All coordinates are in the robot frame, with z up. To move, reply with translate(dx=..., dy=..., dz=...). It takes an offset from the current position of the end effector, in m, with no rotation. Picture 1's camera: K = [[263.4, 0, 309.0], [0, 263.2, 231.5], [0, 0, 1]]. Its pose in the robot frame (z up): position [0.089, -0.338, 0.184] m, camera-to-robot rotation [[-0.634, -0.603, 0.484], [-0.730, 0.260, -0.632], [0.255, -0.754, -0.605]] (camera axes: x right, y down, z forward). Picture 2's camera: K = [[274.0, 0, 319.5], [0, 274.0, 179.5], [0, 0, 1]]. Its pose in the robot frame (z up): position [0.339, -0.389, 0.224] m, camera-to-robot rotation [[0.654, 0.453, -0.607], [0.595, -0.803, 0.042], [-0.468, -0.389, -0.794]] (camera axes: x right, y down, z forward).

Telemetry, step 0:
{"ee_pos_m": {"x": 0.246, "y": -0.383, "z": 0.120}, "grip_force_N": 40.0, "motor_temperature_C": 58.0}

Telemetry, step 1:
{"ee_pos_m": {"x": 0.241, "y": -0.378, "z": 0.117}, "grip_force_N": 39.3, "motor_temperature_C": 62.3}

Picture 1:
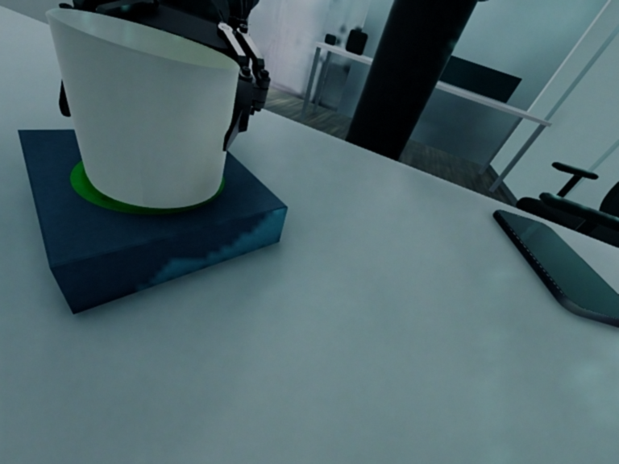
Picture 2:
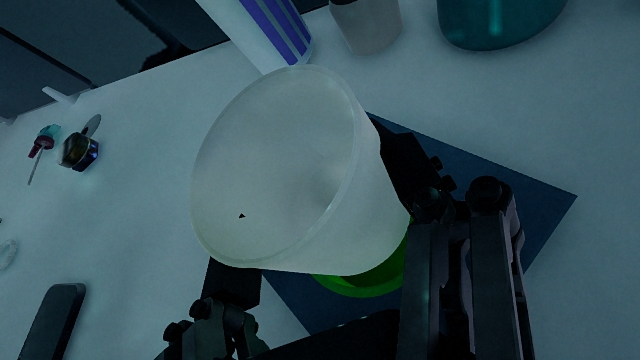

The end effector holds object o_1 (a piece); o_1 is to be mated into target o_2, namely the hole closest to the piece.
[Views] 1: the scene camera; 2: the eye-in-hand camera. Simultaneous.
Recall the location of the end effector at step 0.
{"x": 0.246, "y": -0.383, "z": 0.120}
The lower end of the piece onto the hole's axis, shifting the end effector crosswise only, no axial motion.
translate(dx=0.007, dy=0.001, dz=0.000)
